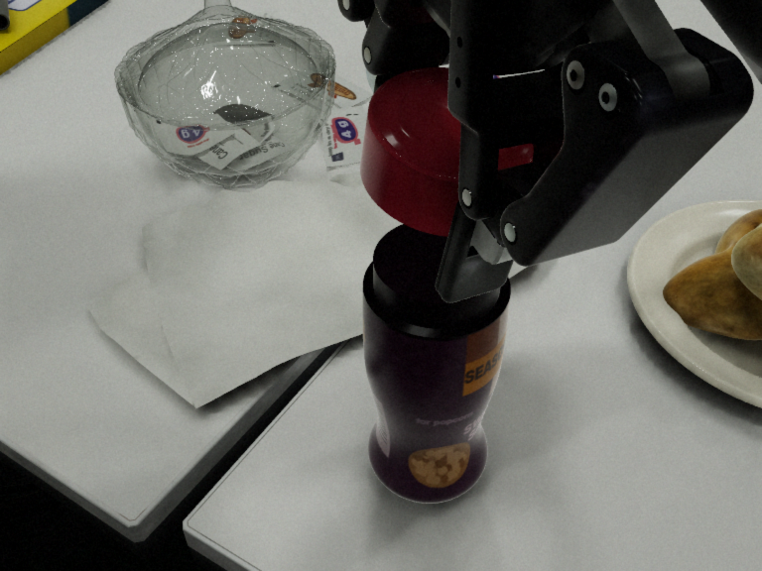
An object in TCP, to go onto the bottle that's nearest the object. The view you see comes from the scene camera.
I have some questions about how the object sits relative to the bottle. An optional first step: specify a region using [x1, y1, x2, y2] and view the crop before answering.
[260, 70, 610, 420]
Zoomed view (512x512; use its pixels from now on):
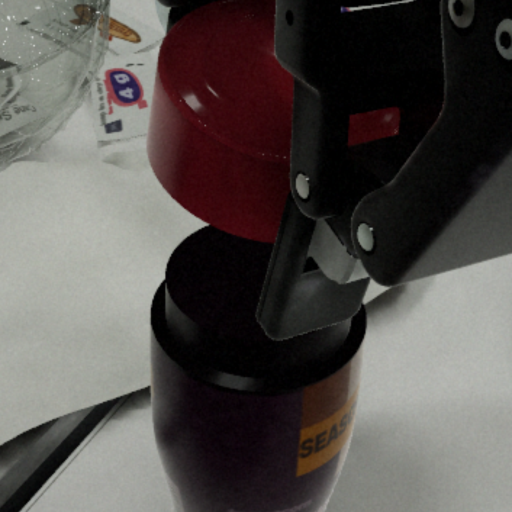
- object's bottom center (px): x=268, y=155
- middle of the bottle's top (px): x=260, y=275
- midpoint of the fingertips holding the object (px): x=245, y=236
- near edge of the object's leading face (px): x=261, y=243
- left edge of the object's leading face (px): x=146, y=136
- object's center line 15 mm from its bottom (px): x=282, y=97
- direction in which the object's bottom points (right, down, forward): [-0.13, 0.64, 0.76]
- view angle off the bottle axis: 49 degrees
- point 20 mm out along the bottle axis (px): x=263, y=202
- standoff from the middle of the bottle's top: 32 mm
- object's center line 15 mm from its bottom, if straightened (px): x=271, y=91
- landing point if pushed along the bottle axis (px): x=261, y=275
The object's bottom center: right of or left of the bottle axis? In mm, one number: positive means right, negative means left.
0
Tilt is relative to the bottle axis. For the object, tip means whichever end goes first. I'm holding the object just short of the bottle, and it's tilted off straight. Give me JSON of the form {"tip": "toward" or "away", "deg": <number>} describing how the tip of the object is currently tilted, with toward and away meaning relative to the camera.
{"tip": "away", "deg": 6}
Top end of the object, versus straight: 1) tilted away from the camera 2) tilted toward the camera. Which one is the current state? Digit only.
2
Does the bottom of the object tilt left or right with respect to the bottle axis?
left
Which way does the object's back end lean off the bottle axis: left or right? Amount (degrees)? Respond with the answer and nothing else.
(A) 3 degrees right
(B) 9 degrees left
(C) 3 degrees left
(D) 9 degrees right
D
